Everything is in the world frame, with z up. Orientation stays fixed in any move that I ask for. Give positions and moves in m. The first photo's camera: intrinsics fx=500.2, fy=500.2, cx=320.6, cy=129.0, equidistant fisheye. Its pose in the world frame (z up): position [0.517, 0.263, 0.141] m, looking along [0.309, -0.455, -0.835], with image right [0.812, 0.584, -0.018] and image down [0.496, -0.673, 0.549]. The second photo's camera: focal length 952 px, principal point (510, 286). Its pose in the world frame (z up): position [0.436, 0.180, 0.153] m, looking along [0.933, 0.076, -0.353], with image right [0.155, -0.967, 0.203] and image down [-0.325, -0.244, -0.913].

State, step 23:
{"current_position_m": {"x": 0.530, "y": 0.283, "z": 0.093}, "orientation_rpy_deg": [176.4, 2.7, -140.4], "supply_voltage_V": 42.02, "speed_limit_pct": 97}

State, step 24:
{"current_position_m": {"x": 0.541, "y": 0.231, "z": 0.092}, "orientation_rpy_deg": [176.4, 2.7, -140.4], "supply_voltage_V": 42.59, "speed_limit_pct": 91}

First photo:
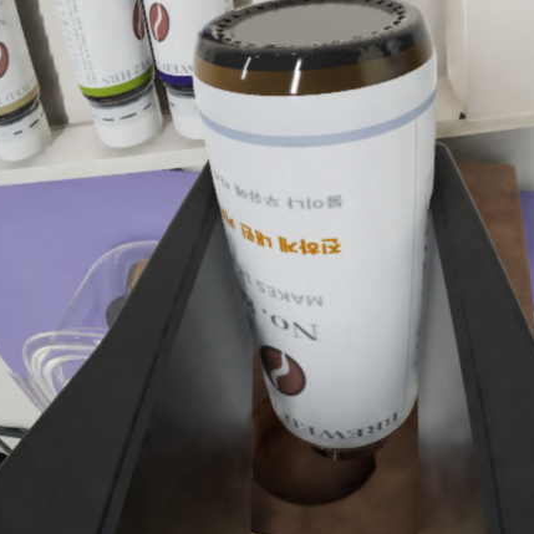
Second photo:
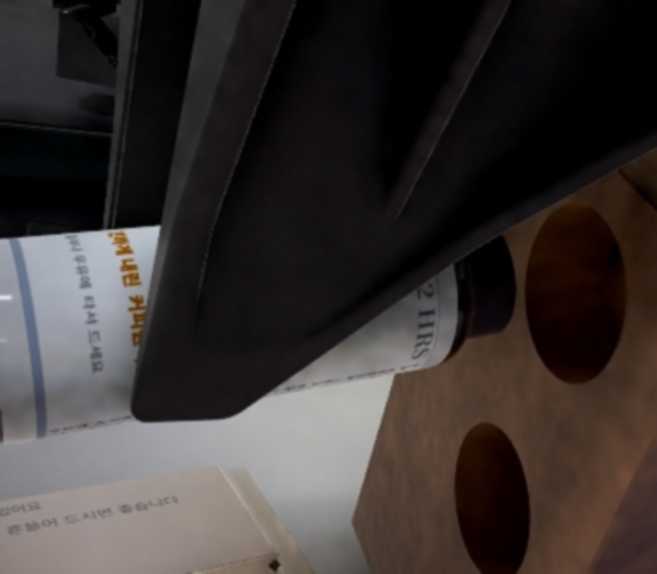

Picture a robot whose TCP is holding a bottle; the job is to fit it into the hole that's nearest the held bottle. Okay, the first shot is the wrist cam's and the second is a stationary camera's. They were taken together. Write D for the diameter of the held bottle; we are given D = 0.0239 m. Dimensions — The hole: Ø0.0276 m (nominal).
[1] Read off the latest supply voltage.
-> 42.59 V

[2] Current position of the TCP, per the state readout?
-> {"x": 0.541, "y": 0.231, "z": 0.092}
